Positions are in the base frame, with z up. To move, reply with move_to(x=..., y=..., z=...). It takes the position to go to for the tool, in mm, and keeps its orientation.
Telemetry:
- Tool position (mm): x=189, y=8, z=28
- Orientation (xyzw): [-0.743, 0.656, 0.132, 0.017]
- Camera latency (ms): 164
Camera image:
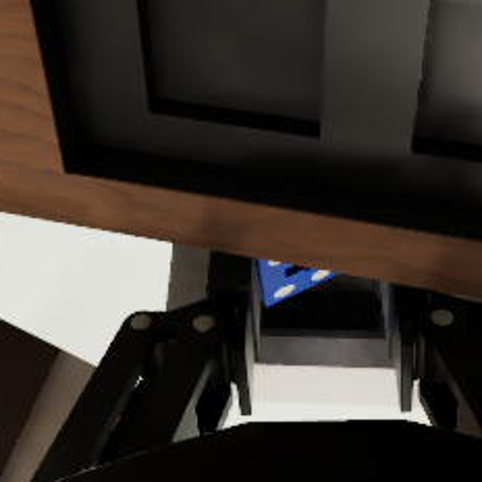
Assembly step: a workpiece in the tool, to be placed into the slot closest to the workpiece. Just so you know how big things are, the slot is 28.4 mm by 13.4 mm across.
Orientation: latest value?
[-0.743, 0.656, 0.132, 0.017]

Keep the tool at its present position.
move_to(x=189, y=8, z=28)
